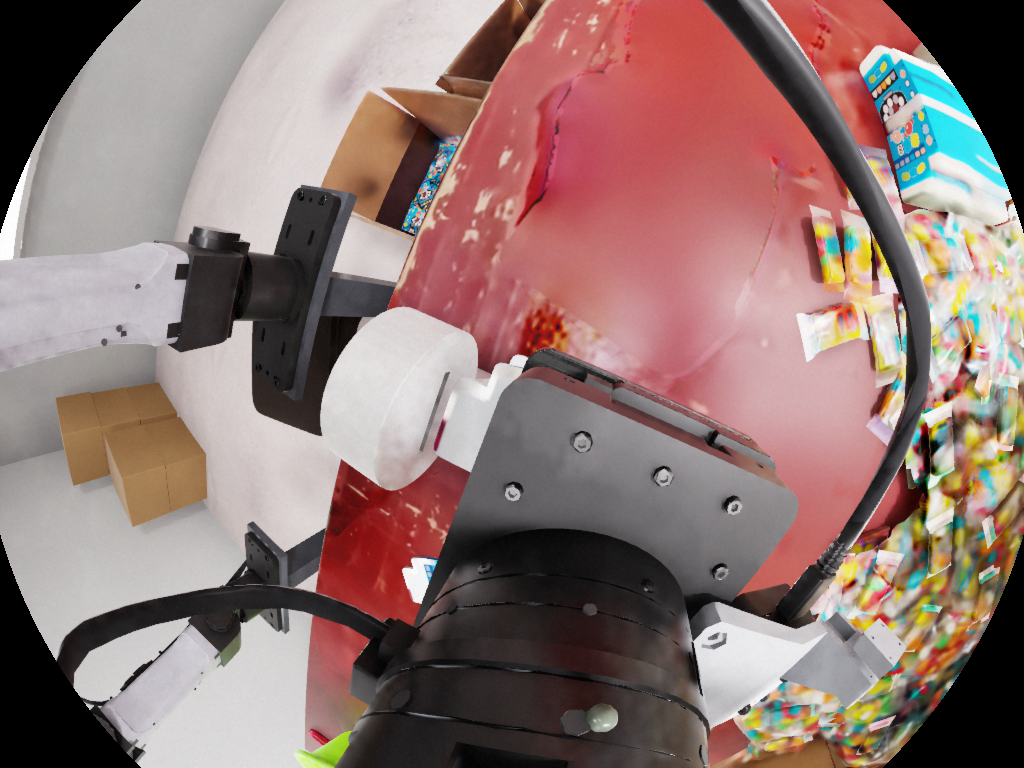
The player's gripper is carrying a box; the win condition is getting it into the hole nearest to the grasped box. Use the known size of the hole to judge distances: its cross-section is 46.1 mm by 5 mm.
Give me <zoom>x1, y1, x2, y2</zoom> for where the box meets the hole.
<zoom>380, 350, 530, 500</zoom>
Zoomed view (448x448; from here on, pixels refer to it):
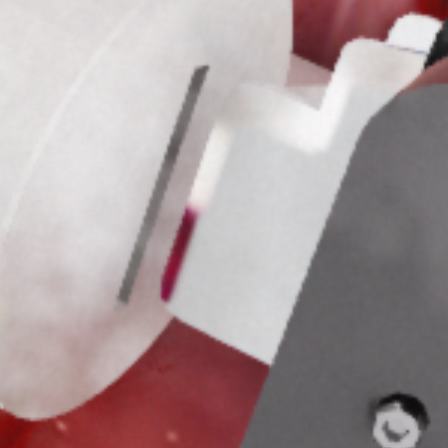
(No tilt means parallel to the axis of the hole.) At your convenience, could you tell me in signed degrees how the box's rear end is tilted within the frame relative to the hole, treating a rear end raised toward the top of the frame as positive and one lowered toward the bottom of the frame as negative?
+3°
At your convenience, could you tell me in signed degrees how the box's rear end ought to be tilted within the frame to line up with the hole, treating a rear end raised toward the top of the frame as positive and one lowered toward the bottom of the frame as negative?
-3°
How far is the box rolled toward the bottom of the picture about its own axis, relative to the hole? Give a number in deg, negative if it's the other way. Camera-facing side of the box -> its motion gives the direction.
+2
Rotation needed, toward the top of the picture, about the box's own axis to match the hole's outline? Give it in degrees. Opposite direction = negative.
+2
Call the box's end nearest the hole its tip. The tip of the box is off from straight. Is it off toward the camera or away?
toward
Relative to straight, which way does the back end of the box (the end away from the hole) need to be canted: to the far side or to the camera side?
Camera side
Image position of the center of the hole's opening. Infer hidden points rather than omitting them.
(158, 193)
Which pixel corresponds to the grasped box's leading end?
(192, 193)
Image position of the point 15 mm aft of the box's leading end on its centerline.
(274, 231)
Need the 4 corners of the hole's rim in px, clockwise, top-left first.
(195, 67), (209, 64), (127, 304), (112, 313)
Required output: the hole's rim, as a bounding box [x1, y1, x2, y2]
[112, 64, 209, 313]
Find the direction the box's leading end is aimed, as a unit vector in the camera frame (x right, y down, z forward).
[-0.91, -0.40, 0.13]
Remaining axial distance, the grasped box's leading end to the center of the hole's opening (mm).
5.3 mm
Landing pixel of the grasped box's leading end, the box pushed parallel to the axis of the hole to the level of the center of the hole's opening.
(166, 178)
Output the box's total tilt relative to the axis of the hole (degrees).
6 degrees
